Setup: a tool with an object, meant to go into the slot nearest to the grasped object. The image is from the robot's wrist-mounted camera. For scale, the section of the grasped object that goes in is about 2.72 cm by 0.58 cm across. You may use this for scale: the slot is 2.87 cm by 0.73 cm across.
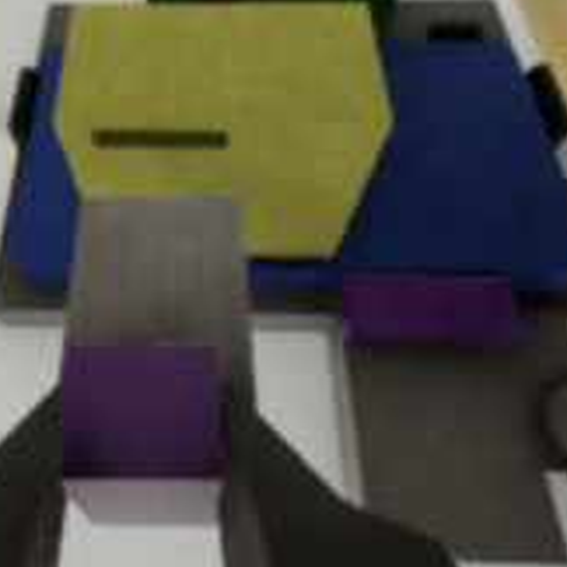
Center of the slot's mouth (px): [159, 139]
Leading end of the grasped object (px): [161, 203]
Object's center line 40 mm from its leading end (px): [154, 484]
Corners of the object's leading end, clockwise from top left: [81, 195], [241, 193], [239, 210], [85, 212]
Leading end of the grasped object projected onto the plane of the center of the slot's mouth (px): [166, 104]
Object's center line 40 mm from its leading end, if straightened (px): [148, 487]
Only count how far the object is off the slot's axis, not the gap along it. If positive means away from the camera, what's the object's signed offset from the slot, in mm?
-13.8 mm
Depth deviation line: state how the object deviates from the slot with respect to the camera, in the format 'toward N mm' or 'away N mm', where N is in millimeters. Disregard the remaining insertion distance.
toward 13.8 mm
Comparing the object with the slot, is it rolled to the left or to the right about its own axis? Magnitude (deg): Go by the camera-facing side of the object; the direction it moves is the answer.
0°
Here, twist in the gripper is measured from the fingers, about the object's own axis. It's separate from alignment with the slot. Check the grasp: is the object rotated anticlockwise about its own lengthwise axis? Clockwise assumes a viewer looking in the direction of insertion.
Yes
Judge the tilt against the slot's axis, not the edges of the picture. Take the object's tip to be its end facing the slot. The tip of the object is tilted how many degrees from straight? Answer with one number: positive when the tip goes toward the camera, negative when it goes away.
-6°
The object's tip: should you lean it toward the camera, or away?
toward
